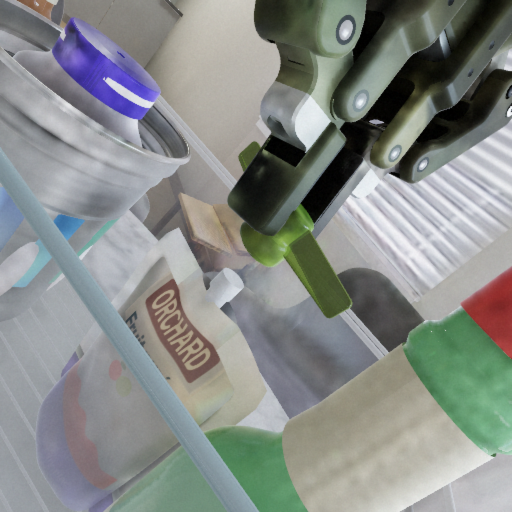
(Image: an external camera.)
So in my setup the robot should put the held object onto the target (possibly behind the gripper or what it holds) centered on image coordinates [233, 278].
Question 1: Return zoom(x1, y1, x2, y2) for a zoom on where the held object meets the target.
zoom(170, 180, 340, 350)
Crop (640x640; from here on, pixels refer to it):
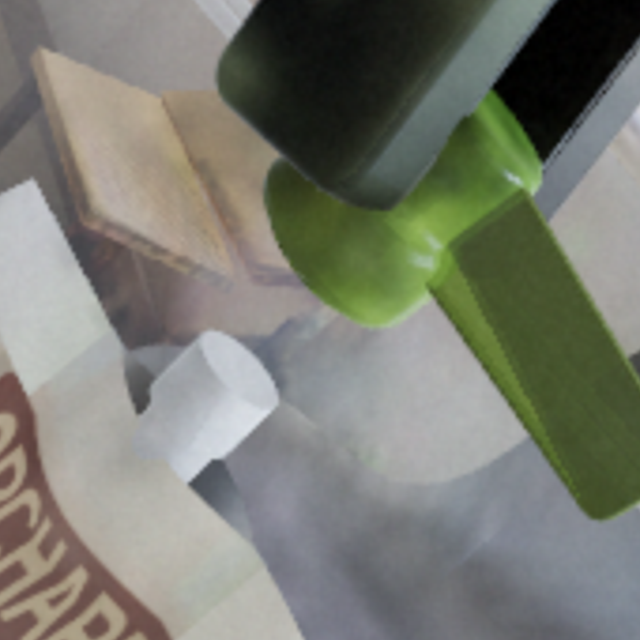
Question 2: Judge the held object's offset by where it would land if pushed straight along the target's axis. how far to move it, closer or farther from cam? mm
farther, 3.1 mm
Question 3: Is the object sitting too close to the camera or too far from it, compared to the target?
Too close
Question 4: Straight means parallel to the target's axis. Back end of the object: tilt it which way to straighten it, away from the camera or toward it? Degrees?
Away from the camera, 5°
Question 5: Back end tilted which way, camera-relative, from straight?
Toward the camera.
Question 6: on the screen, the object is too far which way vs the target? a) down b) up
b
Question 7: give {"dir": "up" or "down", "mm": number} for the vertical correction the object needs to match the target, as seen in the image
{"dir": "down", "mm": 2.4}
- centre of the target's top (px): [240, 369]
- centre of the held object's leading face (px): [317, 256]
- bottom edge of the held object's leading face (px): [376, 331]
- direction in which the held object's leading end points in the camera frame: [-0.74, 0.55, 0.39]
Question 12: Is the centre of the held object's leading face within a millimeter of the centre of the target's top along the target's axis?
no
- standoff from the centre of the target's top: 1.43 cm
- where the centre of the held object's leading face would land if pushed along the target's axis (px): [212, 360]
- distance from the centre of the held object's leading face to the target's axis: 0.39 cm
